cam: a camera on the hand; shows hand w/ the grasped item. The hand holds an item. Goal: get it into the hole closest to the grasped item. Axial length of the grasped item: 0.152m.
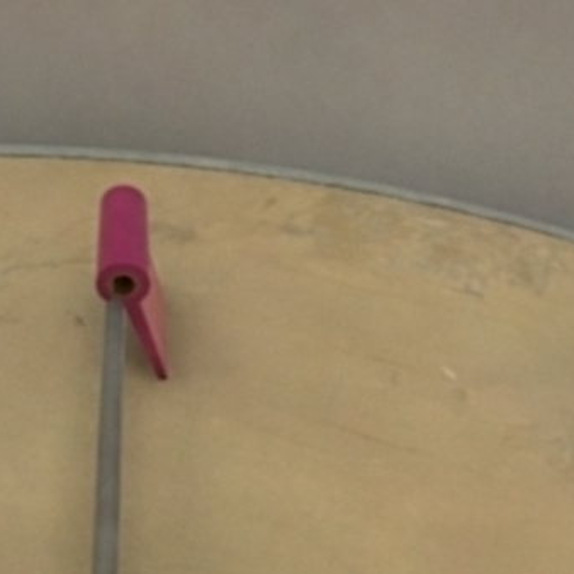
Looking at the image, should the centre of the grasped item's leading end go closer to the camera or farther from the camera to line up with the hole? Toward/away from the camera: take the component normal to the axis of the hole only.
Closer
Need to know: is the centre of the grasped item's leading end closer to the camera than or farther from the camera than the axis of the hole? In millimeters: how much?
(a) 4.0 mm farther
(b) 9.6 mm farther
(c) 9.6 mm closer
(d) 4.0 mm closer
a
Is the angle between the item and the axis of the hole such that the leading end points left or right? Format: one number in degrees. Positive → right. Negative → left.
1
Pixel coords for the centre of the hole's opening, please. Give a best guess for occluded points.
[123, 285]
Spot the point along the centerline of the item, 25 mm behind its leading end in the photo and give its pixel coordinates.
[113, 349]
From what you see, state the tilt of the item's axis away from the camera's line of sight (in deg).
37
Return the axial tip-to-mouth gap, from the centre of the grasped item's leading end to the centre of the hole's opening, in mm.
1.4
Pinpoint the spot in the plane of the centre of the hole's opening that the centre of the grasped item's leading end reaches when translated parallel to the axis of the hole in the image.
[115, 295]
